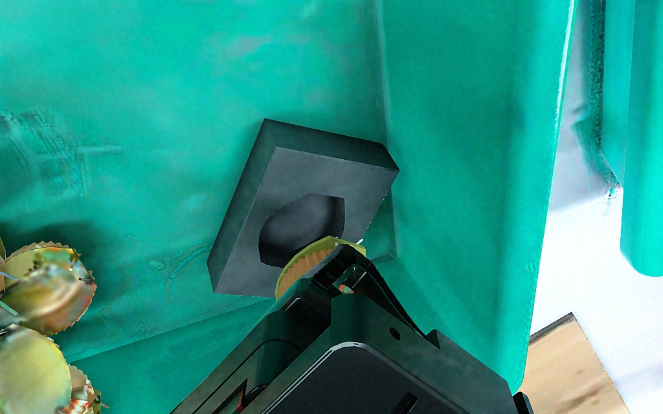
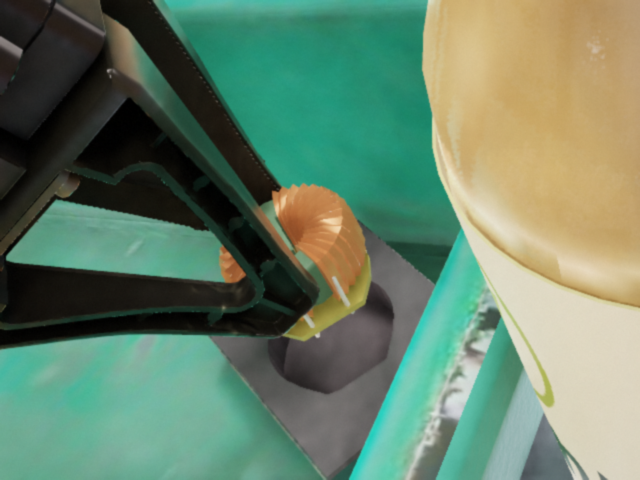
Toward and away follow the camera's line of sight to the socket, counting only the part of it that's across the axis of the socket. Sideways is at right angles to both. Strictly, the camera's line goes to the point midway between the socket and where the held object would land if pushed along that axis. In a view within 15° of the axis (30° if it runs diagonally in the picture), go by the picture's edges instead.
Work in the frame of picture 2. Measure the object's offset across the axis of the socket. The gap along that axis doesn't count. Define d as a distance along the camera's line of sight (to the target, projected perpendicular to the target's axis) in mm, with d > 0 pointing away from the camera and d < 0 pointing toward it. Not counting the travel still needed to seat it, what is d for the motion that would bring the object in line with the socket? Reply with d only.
1.1
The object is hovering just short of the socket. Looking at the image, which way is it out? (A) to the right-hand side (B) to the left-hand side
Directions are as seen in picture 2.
A
